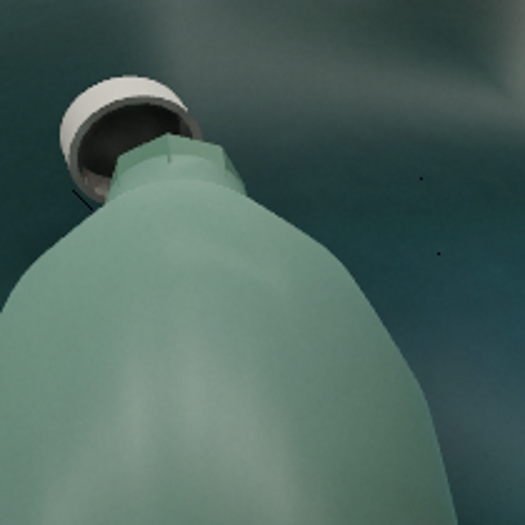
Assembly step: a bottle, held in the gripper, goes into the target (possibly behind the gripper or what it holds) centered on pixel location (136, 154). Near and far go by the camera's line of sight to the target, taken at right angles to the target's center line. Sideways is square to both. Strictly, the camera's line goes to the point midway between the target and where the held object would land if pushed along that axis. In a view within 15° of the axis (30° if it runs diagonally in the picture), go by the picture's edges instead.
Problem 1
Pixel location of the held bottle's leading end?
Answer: [175, 189]
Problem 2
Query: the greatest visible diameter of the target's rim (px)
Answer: 119
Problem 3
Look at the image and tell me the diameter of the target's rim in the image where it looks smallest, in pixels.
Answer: 94
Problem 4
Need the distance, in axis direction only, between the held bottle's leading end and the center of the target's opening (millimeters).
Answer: 32
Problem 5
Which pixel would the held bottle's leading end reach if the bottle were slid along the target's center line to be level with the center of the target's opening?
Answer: [137, 126]
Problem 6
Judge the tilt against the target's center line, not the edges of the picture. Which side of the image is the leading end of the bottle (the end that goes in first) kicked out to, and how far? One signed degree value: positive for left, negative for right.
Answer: -13°
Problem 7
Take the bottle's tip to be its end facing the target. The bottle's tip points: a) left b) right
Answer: b
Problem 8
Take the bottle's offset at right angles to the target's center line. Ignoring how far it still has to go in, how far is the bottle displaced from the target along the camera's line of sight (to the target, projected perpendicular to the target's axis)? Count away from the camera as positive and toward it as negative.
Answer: -7 mm
